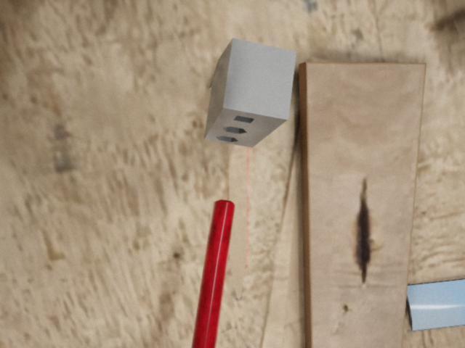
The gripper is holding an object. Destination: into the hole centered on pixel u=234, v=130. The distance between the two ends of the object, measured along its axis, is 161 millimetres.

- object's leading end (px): (224,201)
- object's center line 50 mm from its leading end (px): (206,322)
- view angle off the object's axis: 80°
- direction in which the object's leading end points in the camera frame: [0.14, -0.96, 0.24]
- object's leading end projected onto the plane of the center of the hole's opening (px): (235,124)
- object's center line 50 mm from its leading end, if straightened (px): (208,320)
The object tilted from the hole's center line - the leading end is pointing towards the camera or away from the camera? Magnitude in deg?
away, 6°
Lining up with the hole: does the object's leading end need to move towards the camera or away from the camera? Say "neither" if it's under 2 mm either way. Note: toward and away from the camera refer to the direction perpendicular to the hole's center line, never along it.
away
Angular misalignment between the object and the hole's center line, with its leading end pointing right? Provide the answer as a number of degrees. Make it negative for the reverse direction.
1
